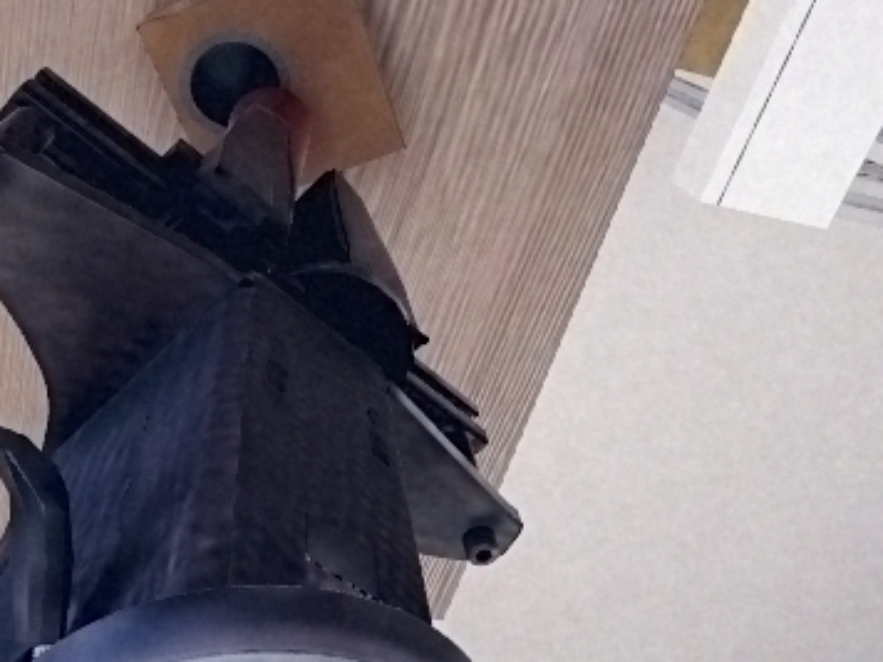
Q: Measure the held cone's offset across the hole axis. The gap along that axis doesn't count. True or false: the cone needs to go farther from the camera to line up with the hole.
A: False
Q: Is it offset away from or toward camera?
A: Away
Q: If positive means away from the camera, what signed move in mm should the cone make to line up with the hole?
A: -11.5 mm
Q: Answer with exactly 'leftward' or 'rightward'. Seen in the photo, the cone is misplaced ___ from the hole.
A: rightward
